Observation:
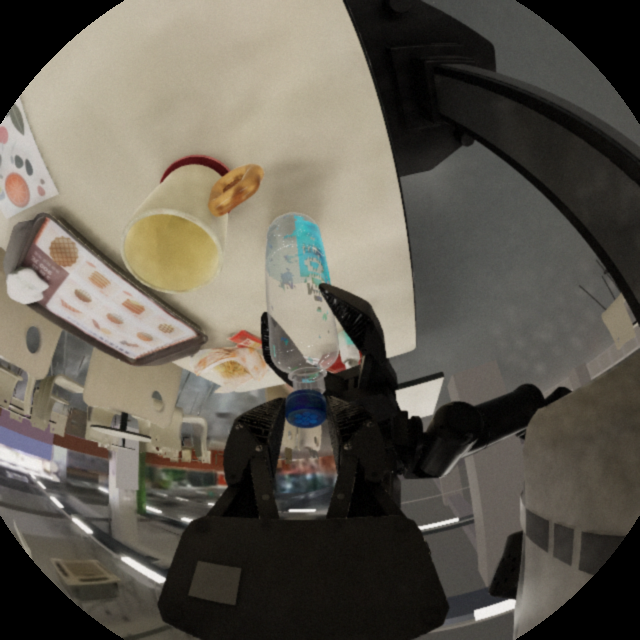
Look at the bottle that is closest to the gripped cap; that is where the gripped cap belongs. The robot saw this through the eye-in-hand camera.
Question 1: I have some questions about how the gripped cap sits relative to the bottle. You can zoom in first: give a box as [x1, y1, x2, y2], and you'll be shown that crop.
[250, 340, 350, 440]
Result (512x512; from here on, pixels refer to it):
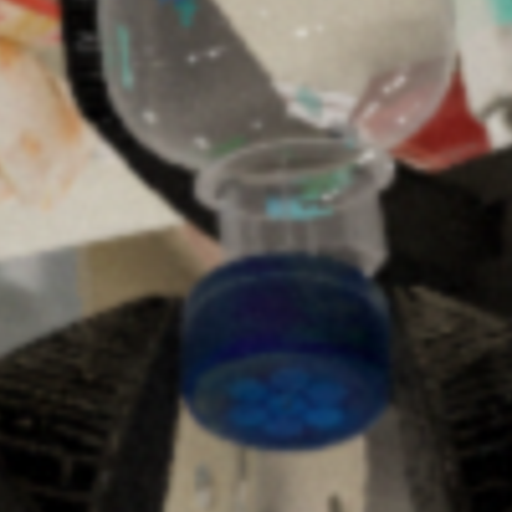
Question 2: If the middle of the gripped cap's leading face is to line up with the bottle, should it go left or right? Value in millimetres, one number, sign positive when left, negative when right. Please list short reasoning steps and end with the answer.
Leading end at [286, 314], bottle at [305, 269]
Gap along the axis ≈ 7.8 mm
Pushed straight on, it lands at [280, 265]
Its miss has a component of 24.1 px left
Scale that way ≈ 6.46 px/mm
Offset = 24.1 / 6.46 = 3.7 mm
Answer: -3.7
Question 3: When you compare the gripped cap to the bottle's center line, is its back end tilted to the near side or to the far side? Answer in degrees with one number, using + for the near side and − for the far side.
23
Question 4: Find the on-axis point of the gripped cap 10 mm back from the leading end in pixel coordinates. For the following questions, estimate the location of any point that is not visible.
[286, 367]
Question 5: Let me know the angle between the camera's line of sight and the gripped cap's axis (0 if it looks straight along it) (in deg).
53
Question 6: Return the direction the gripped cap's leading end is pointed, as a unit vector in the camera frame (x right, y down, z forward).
[-0.04, -0.57, 0.82]
